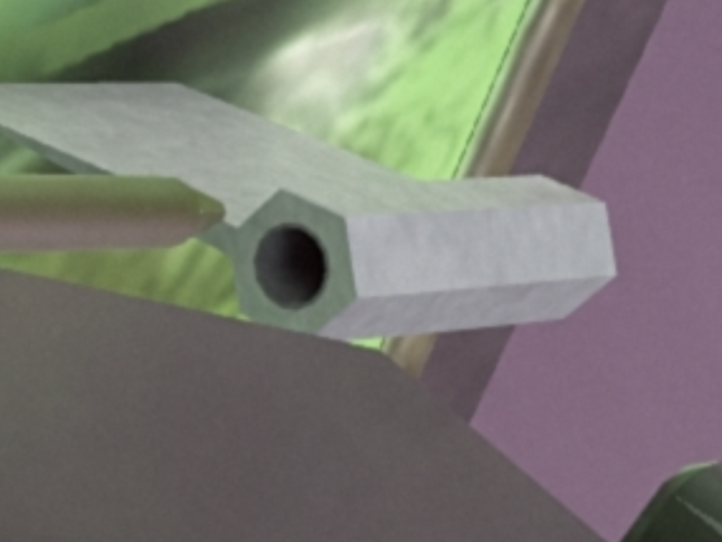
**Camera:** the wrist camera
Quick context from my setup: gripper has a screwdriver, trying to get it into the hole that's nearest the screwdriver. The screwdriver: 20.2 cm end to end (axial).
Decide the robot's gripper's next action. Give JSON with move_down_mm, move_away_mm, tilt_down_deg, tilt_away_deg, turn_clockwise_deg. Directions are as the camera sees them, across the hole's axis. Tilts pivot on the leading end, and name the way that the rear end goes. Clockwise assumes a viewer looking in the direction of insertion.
{"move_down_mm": 5.0, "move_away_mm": 0.2, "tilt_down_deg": 1, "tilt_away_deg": 9, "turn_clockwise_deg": 0}
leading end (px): x=216, y=211
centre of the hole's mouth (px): x=291, y=266
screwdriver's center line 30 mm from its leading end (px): x=43, y=214
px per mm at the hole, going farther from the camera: 10.0
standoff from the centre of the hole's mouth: 1.1 cm
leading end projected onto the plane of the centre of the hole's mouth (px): x=289, y=208
